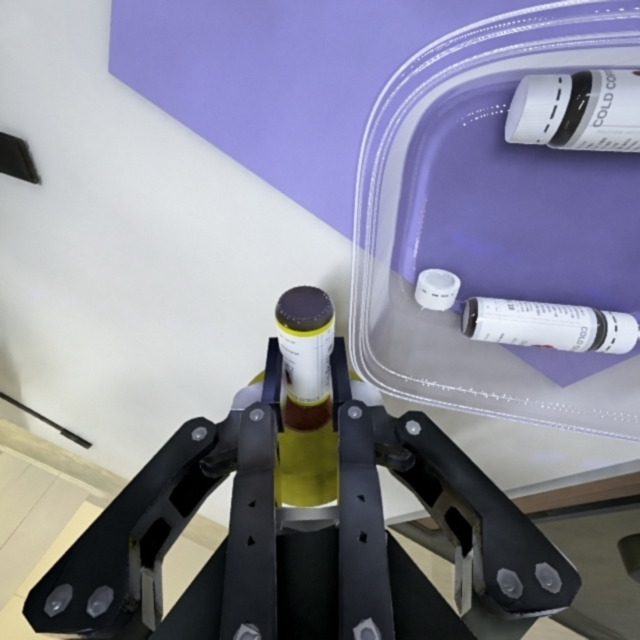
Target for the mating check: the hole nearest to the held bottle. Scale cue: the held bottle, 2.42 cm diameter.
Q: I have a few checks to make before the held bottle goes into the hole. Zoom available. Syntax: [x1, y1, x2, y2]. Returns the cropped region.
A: [180, 270, 450, 540]
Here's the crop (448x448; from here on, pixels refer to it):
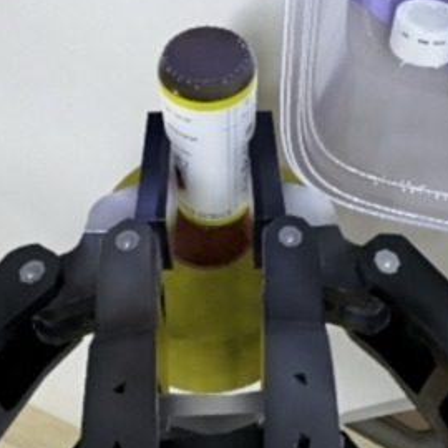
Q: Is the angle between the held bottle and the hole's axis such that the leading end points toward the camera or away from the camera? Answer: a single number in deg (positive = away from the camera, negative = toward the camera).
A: +6
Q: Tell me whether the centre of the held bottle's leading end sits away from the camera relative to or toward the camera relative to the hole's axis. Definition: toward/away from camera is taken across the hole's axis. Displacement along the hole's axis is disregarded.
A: Away
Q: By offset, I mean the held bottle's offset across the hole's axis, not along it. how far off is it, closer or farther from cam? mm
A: farther, 2.2 mm
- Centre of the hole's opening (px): (208, 225)
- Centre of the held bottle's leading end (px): (214, 209)
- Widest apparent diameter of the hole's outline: 89 px
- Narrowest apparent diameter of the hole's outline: 75 px
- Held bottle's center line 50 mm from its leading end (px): (209, 109)
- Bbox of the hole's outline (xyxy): [163, 190, 252, 266]
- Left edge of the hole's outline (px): (163, 228)
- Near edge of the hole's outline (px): (210, 266)
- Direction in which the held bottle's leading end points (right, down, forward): [0.00, 0.69, 0.72]
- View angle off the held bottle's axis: 31°
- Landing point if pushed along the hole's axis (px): (215, 219)
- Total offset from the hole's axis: 3.2 mm
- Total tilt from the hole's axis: 6°
